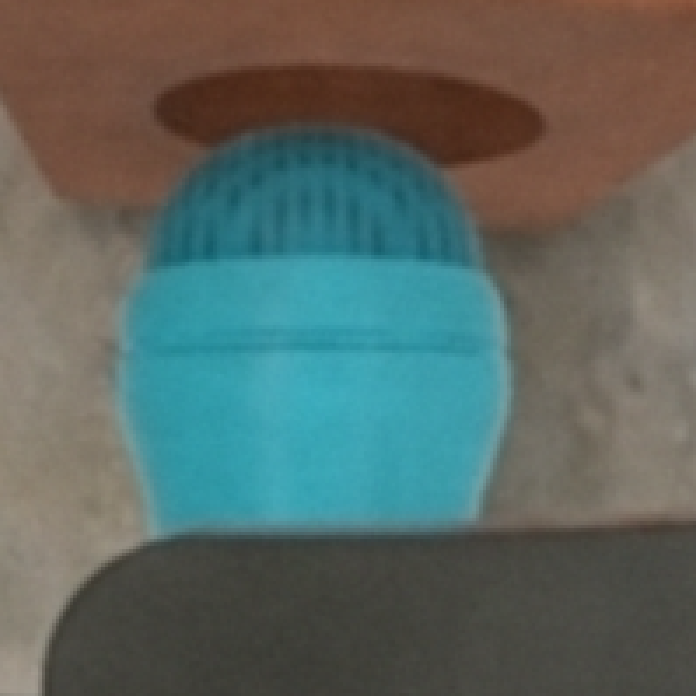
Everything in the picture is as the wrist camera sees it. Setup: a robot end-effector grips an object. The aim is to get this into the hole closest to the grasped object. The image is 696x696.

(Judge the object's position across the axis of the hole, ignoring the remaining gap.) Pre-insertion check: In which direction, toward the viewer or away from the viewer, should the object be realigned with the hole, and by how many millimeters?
Toward the viewer, 4.2 mm

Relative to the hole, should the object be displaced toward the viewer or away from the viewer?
Toward the viewer

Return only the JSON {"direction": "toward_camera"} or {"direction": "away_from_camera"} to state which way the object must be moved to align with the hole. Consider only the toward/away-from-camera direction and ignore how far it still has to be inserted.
{"direction": "toward_camera"}

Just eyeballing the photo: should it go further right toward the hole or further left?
It should go further right.

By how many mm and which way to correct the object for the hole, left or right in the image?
4.4 mm right

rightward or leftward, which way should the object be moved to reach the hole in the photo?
rightward

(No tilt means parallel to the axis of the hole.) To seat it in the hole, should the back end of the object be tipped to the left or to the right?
left
